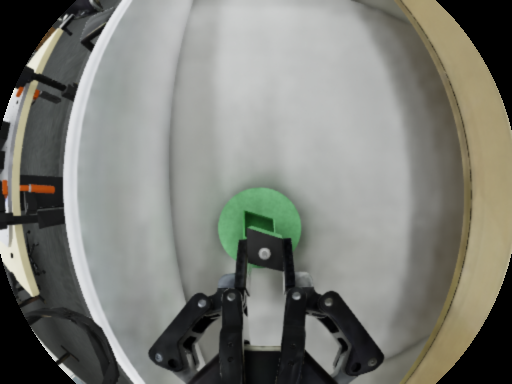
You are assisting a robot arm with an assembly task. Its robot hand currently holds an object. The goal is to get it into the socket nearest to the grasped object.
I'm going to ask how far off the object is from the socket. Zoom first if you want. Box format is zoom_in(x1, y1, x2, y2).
zoom_in(220, 180, 330, 290)
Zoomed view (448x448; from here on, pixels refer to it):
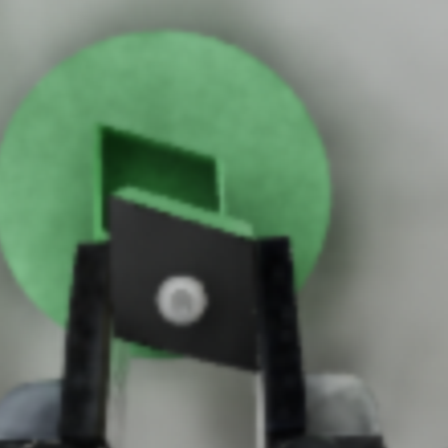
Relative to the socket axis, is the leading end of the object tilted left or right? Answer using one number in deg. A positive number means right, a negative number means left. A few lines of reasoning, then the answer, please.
Leading end at (191, 262)
20 mm back along its center line: (186, 281)
If it were straight, that would be at (195, 296)
The difference has a component of 8.4 px left
At about 5.83 px/mm, that's 8.4 / 5.83 = 1.4 mm
Its rear end leans asin(1.4 / 20) = 4° that way, so its leading end points right
=> 4
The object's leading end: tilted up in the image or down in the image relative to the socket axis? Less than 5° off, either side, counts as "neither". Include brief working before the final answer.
Leading end at (191, 262)
20 mm back along its center line: (186, 281)
If it were straight, that would be at (195, 296)
The difference has a component of 14.3 px up in the image
At about 5.42 px/mm, that's 14.3 / 5.42 = 2.6 mm
Its rear end leans asin(2.6 / 20) = 7° that way, so its leading end points down in the image
=> Down
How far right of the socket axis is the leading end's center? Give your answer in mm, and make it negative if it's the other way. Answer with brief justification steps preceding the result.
Leading end at (191, 262), socket at (161, 203)
Gap along the axis ≈ 9.6 mm
Pushed straight in, it lands at (190, 249)
Its miss has a component of 28.9 px right
Scale that way ≈ 4.78 px/mm
Offset = 28.9 / 4.78 = 6.0 mm
=> 6.0
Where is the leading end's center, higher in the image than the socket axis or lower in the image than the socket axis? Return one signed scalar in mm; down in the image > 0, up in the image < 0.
10.0
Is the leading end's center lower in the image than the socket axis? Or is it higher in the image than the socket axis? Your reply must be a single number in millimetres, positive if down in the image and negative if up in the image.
10.0
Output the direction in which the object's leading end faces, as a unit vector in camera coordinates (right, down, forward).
[0.10, 0.12, 0.99]
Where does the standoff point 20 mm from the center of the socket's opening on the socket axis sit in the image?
(160, 227)
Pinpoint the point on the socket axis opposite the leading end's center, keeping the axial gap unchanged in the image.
(161, 214)
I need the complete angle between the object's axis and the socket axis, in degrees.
9°
